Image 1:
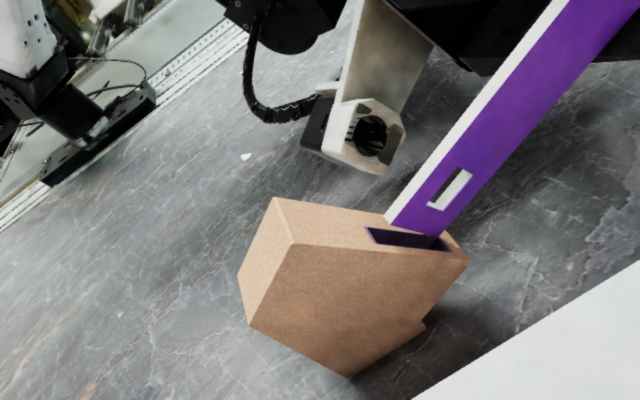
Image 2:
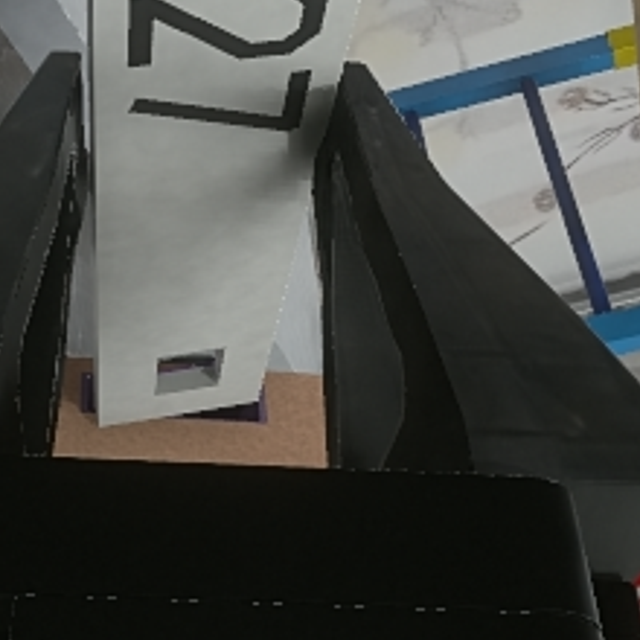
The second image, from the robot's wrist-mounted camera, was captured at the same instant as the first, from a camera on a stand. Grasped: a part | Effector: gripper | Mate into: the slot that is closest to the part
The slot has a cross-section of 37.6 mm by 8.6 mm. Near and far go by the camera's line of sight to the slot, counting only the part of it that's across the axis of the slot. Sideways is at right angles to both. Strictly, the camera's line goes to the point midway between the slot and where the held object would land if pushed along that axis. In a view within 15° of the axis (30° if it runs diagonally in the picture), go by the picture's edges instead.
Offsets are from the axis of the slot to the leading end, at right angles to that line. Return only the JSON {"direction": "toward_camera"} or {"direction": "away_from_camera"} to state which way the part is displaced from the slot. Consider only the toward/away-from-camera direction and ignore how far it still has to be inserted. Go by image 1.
{"direction": "away_from_camera"}
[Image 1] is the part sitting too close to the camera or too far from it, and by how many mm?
too far from the camera, 2 mm
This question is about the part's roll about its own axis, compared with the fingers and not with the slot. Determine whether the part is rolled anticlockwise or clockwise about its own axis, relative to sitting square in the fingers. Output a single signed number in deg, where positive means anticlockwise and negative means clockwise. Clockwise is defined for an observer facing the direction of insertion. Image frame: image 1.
12
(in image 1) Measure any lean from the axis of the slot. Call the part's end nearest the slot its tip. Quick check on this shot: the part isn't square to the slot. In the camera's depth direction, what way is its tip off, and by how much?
Toward the camera, 10°
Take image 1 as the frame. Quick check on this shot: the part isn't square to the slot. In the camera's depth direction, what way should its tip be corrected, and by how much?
Away from the camera, 10°
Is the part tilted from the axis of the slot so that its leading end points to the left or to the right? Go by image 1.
left
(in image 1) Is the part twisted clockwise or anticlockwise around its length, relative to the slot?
anticlockwise
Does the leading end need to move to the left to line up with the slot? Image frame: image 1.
no
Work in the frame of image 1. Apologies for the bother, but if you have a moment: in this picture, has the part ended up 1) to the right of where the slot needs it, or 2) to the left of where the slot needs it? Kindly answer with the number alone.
2
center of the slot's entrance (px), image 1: [410, 240]
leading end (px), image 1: [412, 227]
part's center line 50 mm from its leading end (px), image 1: [505, 116]
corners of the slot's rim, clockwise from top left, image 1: [366, 227], [438, 237], [450, 251], [377, 243]
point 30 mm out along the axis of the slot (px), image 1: [457, 175]
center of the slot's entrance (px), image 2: [175, 398]
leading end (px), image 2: [176, 403]
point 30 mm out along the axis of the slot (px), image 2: [208, 326]
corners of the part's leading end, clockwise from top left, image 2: [94, 405], [252, 380], [258, 401], [97, 428]
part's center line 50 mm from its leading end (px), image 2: [191, 284]
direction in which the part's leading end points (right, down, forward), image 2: [-0.08, 0.62, 0.78]
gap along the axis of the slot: 4 mm
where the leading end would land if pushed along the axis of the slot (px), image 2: [173, 411]
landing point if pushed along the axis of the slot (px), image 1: [407, 234]
